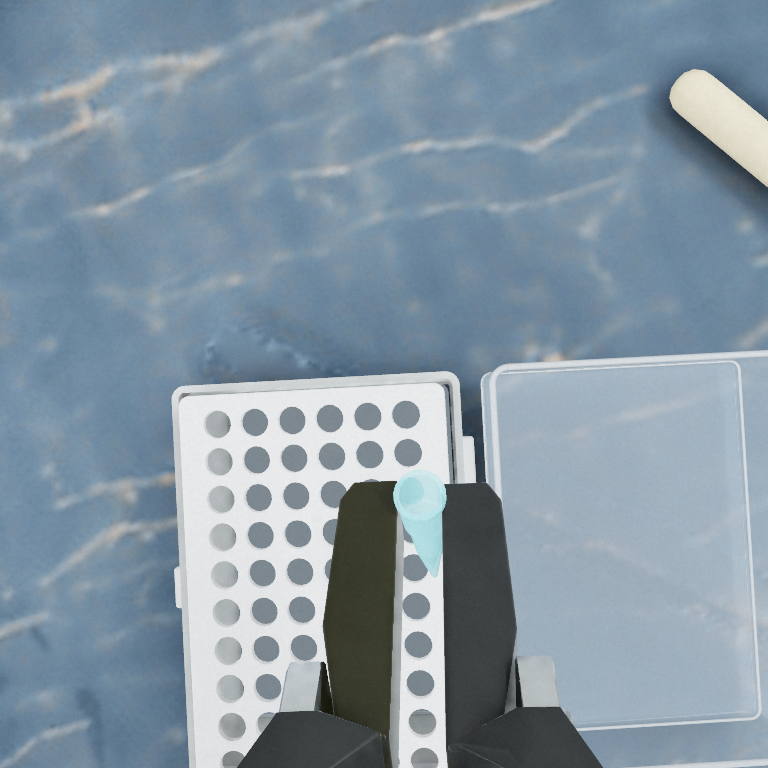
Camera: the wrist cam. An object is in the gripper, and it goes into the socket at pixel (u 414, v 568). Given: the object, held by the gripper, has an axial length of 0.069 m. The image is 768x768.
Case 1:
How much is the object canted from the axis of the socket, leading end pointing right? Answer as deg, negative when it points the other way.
1
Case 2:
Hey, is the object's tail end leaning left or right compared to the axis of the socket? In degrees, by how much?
1° left
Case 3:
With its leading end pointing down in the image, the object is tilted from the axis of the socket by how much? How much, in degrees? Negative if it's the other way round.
24
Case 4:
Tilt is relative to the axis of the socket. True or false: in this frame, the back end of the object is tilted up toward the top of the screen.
True
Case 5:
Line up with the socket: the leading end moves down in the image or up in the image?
Down
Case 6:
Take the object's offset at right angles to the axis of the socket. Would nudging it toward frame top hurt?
Yes
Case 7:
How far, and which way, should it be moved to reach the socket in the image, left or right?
6 mm left
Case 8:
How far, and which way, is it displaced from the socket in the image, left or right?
6 mm right
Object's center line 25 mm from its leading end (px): (430, 551)
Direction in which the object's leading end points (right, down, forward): [0.10, 0.43, 0.90]
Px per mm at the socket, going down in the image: 3.7
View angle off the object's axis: 12°
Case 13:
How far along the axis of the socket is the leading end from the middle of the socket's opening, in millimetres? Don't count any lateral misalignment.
Can't tell exactly from nearly end-on: about 0 to 22 mm. A look from the side would settle it.
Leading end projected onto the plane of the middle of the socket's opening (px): (435, 563)
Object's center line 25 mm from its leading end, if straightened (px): (432, 599)
